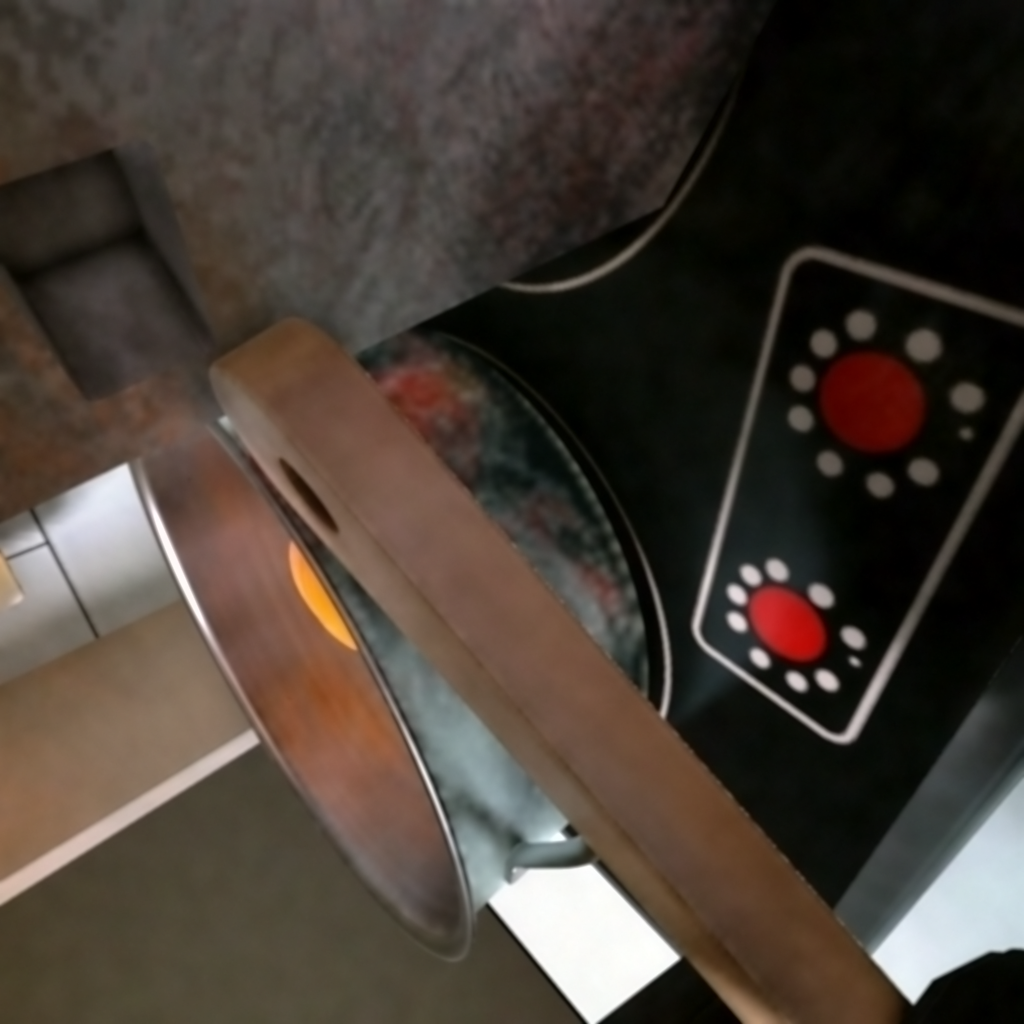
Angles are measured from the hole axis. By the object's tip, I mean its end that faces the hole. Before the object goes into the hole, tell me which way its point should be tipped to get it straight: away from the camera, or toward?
Away
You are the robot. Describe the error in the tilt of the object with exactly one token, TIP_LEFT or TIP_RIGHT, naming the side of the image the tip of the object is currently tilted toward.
TIP_LEFT
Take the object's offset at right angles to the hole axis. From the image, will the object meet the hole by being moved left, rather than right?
Yes
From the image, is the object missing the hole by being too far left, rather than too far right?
No
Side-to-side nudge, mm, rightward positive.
-5.6 mm
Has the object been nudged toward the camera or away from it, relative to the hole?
Away from it
